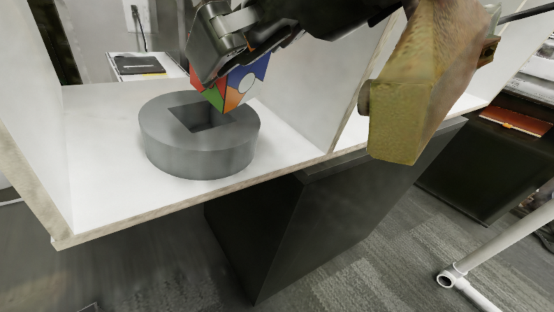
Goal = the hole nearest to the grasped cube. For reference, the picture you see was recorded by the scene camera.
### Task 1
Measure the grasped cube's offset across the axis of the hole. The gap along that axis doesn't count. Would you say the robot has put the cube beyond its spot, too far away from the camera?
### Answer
Yes

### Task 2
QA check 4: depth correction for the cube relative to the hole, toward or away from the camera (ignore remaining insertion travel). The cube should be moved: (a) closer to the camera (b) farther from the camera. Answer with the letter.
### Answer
a

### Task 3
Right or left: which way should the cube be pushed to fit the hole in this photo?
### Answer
It should be pushed to the left.

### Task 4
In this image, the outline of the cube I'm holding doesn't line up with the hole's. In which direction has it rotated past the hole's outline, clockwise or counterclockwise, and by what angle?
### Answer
Counterclockwise, 7.5°.

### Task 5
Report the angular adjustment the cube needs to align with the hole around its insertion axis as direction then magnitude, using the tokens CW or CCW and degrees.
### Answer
CW 7.5

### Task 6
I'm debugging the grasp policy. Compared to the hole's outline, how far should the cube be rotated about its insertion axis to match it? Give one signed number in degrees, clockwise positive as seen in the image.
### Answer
7.5°

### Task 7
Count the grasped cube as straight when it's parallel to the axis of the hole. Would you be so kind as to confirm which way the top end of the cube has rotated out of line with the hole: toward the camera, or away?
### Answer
Toward
